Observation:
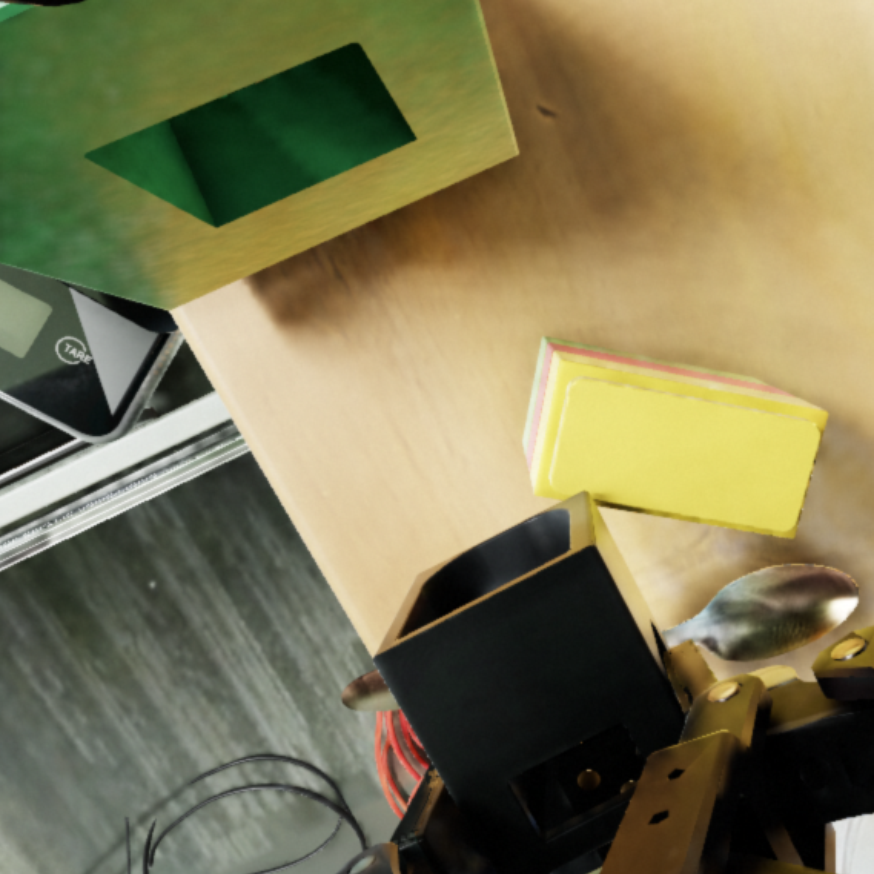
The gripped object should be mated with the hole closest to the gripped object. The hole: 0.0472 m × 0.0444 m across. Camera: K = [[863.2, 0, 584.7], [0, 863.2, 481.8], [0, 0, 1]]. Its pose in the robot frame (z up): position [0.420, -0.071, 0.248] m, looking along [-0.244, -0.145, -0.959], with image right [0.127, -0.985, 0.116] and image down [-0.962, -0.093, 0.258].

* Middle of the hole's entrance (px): [274, 146]
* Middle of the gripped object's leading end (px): [491, 563]
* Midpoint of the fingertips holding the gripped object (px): [582, 738]
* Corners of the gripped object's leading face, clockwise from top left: [413, 575], [587, 488], [594, 547], [369, 658]
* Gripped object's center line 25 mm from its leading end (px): [550, 668]
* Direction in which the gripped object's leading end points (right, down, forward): [-0.45, -0.87, -0.20]
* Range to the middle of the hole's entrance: 17.1 cm
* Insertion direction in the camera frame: [-0.40, -0.92, -0.05]
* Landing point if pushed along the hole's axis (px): [314, 164]
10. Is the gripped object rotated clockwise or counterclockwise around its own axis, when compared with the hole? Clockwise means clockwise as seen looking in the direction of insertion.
Counterclockwise
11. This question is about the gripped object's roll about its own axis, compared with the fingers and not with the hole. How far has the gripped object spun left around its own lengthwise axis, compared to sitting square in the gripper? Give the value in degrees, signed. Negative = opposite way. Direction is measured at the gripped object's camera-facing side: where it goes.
+2
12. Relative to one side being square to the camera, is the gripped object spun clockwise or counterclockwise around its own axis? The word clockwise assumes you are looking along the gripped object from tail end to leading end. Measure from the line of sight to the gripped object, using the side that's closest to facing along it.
Counterclockwise
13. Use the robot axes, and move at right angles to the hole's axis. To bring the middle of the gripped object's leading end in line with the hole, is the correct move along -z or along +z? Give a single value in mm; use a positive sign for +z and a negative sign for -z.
+13.6
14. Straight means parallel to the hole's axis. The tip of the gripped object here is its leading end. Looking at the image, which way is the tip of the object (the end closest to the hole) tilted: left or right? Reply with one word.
left
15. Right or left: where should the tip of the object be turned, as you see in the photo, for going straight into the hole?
right
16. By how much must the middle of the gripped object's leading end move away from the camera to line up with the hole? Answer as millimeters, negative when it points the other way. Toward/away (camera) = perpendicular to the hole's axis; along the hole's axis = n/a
-13.4
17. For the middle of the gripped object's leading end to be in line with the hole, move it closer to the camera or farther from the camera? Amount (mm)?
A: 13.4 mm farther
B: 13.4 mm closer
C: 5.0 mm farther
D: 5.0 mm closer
B
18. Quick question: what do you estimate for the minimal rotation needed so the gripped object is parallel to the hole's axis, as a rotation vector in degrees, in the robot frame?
[-5, 7, -4]
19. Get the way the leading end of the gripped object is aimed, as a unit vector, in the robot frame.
[0.83, 0.56, -0.09]
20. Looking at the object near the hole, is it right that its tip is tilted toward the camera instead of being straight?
Yes
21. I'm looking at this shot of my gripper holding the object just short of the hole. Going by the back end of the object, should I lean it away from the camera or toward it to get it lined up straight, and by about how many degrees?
Toward the camera, 8°
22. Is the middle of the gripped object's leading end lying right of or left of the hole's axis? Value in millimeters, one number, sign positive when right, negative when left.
+5.2
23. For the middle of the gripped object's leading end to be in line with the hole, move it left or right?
Left
